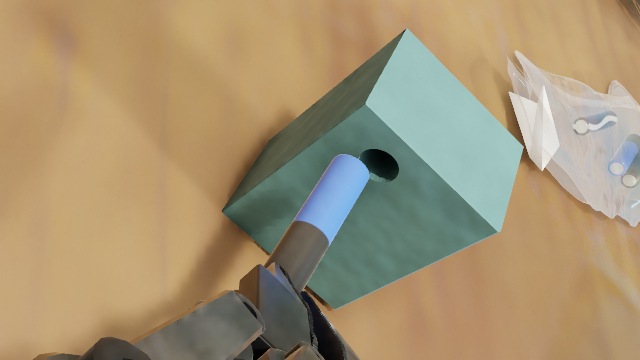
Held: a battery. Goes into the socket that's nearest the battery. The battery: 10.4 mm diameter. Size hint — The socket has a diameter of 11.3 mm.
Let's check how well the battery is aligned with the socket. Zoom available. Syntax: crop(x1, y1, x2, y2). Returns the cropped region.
crop(280, 40, 520, 280)
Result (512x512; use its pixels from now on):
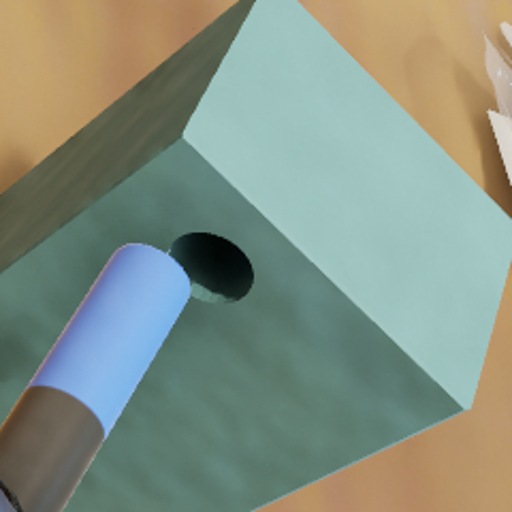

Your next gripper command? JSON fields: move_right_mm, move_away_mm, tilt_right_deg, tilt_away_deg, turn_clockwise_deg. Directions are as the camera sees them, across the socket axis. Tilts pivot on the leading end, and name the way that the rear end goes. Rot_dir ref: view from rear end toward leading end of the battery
{"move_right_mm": 5.9, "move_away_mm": 3.7, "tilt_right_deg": 4, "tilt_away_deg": -8, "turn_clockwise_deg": 0}

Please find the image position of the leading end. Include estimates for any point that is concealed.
[155, 268]

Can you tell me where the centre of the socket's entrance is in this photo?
[209, 268]

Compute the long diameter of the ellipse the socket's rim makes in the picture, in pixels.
91

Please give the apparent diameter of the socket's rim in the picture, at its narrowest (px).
66

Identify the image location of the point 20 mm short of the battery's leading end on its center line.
[80, 389]

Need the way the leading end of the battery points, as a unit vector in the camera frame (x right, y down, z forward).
[0.45, -0.69, 0.57]

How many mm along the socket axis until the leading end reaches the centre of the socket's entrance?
7.9 mm

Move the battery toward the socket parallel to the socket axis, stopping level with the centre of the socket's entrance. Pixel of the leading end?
[176, 228]

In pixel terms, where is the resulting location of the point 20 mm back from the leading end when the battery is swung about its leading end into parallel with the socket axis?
[97, 380]

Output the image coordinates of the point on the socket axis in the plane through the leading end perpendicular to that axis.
[190, 309]
